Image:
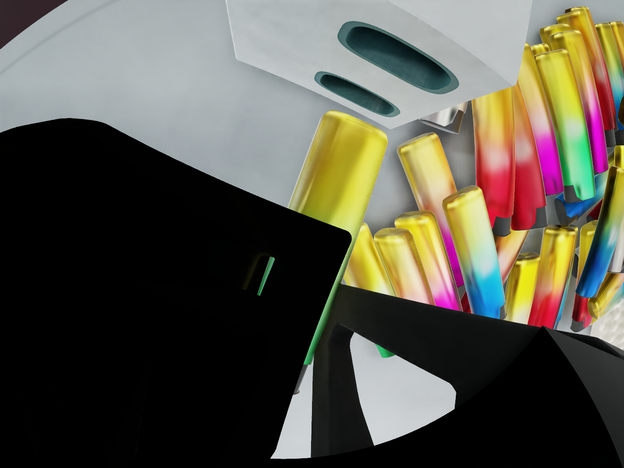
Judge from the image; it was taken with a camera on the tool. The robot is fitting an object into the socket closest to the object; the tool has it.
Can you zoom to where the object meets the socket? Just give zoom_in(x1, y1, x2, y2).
zoom_in(240, 0, 490, 250)
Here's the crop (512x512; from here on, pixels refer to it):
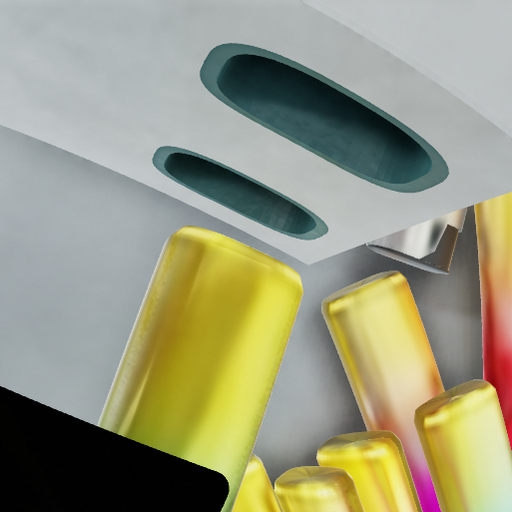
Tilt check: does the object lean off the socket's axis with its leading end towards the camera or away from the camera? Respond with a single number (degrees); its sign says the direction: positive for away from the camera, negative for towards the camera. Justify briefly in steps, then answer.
If it were straight, the object would be seen about 74° from end-on
It's seen about 67° from end-on
Its rear end leans 74 - 67 = 7° towards the camera, so its leading end points away from the camera
Answer: 7
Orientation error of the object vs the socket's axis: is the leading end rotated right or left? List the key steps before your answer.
Leading end at [239, 253]
30 mm back along its center line: [171, 448]
If it were straight, that would be at [157, 444]
The difference has a component of 14.3 px right
At about 7.24 px/mm, that's 14.3 / 7.24 = 2.0 mm
Its rear end leans asin(2.0 / 30) = 4° that way, so its leading end points left
Answer: Left
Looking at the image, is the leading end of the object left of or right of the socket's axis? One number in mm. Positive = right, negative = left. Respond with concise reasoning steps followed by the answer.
Leading end at [239, 253], socket at [239, 194]
Gap along the axis ≈ 9.2 mm
Pushed straight in, it lands at [262, 200]
Its miss has a component of 22.9 px right
Scale that way ≈ 6.79 px/mm
Offset = 22.9 / 6.79 = 3.4 mm
Answer: 3.4
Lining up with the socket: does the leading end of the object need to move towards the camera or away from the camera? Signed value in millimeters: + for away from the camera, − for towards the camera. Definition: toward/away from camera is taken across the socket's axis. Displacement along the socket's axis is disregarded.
1.7
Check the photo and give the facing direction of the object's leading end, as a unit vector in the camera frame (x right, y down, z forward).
[0.33, -0.94, 0.04]
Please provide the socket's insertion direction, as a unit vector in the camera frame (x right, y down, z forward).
[0.39, -0.92, -0.08]
